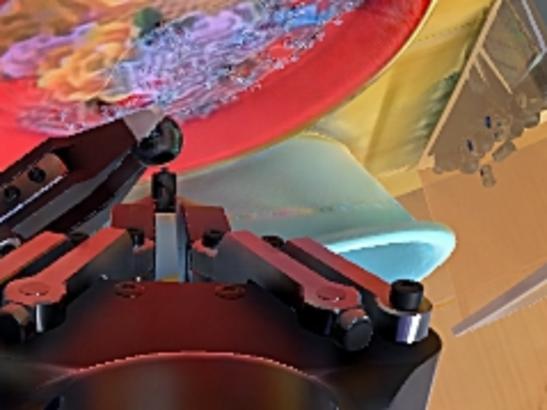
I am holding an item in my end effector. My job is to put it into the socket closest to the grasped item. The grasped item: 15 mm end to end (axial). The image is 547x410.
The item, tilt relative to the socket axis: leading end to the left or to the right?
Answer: right
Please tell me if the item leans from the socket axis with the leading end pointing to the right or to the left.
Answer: right
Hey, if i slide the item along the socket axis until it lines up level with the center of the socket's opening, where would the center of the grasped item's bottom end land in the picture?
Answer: (161, 155)
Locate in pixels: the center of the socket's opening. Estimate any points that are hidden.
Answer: (161, 158)
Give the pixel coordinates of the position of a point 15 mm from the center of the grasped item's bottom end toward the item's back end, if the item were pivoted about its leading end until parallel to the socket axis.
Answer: (176, 209)
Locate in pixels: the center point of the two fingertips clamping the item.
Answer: (163, 199)
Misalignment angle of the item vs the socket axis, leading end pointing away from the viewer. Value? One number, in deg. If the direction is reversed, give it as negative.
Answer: -14
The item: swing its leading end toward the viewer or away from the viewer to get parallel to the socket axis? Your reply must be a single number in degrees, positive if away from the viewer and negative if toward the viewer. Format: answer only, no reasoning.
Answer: 14
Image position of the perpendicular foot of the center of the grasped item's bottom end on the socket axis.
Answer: (164, 169)
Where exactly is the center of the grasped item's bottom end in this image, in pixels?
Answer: (164, 167)
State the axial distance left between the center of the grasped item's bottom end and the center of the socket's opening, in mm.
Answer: 4 mm
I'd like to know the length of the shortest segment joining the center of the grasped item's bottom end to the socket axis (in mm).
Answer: 2 mm
